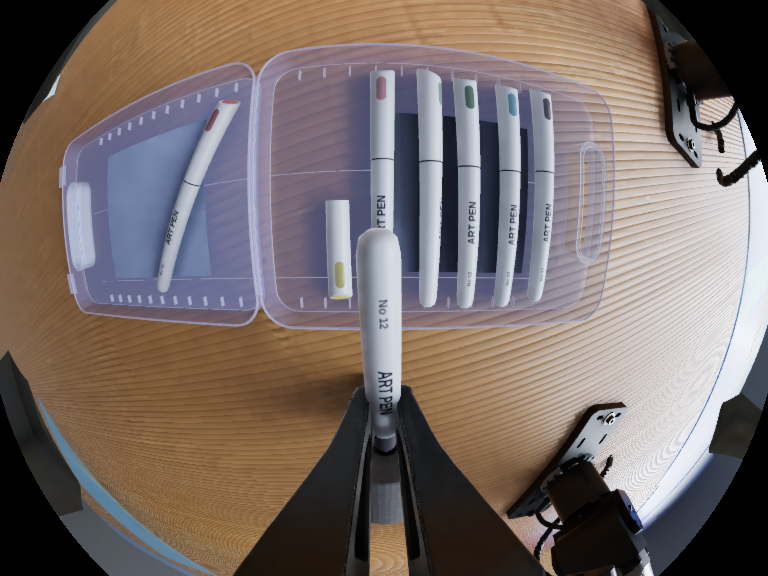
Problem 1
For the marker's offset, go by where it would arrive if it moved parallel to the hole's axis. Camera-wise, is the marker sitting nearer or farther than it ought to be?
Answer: nearer

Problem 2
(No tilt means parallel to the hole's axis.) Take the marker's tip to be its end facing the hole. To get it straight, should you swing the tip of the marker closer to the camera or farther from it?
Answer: closer

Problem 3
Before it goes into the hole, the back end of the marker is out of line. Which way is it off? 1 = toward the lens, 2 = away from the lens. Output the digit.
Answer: 1
